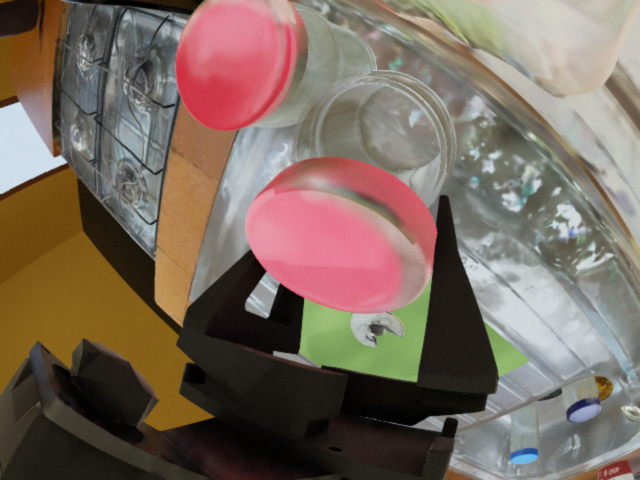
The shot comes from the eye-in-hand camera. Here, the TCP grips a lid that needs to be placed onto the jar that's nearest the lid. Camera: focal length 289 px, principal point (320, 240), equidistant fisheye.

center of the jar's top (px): (363, 157)
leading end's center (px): (345, 233)
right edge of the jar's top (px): (446, 170)
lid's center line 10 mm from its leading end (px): (336, 251)
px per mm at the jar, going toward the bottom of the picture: 2.5
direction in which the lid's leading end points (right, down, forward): [0.38, -0.69, 0.62]
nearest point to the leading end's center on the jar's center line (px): (354, 165)
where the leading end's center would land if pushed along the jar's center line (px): (355, 219)
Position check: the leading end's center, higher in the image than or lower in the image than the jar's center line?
lower
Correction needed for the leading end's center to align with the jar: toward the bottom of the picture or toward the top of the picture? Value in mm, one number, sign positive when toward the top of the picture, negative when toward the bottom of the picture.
27.7
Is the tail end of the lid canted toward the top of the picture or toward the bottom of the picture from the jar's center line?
down
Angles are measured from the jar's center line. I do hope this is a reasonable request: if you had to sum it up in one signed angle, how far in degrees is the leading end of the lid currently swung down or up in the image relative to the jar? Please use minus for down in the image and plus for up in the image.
+17°
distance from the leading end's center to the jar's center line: 27.7 mm
